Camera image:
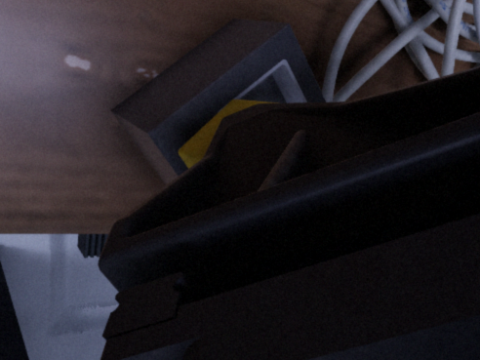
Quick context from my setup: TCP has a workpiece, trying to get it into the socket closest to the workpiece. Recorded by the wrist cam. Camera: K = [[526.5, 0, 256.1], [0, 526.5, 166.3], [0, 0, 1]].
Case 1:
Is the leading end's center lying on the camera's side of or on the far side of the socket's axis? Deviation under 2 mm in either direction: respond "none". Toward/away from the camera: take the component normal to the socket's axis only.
camera's side

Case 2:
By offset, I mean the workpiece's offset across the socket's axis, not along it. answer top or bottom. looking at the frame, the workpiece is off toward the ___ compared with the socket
bottom

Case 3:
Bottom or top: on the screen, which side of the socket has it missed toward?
bottom

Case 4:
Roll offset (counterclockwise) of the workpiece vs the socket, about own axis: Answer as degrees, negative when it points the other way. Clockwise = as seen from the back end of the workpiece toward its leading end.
-1

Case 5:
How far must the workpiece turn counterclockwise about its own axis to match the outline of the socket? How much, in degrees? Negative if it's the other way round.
1

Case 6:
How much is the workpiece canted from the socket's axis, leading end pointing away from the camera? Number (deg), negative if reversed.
-6

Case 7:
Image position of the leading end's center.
(224, 155)

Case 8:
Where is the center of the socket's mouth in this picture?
(271, 121)

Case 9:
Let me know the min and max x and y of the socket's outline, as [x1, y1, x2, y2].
[220, 62, 316, 176]

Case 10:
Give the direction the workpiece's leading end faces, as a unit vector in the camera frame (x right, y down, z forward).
[-0.64, -0.15, 0.75]

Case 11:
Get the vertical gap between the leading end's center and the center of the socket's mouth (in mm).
5

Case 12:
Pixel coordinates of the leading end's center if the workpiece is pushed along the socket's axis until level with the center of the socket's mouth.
(216, 151)

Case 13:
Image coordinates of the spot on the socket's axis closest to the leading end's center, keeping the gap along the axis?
(280, 124)

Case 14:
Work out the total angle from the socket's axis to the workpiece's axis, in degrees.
11
